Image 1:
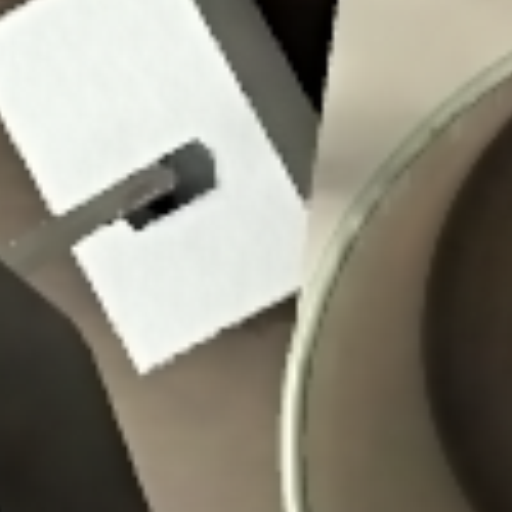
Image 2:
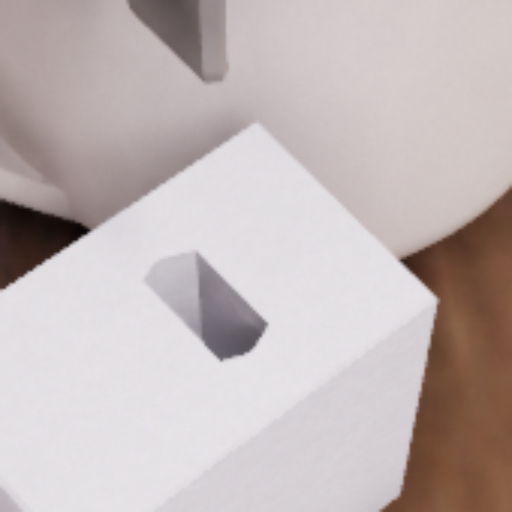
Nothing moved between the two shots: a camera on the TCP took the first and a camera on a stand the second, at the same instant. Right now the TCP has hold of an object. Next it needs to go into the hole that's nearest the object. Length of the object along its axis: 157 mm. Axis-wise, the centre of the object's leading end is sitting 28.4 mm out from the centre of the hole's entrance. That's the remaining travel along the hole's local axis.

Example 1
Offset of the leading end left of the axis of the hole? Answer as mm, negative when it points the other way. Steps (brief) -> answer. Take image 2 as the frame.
Leading end at x=178, y=43, hole at x=206, y=303
Gap along the axis ≈ 28.4 mm
Pushed straight in, it lands at x=195, y=279
Its miss has a component of 9.1 px left
Scale that way ≈ 10.95 px/mm
Offset = 9.1 / 10.95 = 0.8 mm
Answer: 0.8
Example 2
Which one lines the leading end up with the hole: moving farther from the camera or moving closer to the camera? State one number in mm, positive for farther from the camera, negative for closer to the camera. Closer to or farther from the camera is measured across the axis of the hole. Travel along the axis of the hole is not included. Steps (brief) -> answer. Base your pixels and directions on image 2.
Image 2: leading end at x=178, y=43, hole at x=206, y=303
Image 1: leading end at x=134, y=195, hole at x=165, y=185
Let g be the gap along the axis, d the offset away from image 2's camera, and s the offset to the right in image 2
s ≈ -0.8 mm
In image 2 it looks 18.4 mm out along the axis: 0.57 g + 0.82 d = 18.4
In image 1 it looks 3.2 mm out along the axis: 0.21 g - 0.9 d + 0.37 s = 3.2
Solving: g = 28.4 mm, d = 2.7 mm
Answer: -2.7
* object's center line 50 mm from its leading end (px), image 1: x=29, y=260
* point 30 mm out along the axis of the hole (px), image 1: x=104, y=201
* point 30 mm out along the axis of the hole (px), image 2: x=191, y=56
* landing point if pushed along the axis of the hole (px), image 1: x=189, y=181
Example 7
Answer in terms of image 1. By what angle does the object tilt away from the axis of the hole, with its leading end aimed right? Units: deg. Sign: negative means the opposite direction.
-2
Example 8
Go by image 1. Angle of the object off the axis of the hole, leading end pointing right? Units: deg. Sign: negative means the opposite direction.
-2
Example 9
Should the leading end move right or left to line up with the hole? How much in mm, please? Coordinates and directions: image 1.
left, 2.7 mm
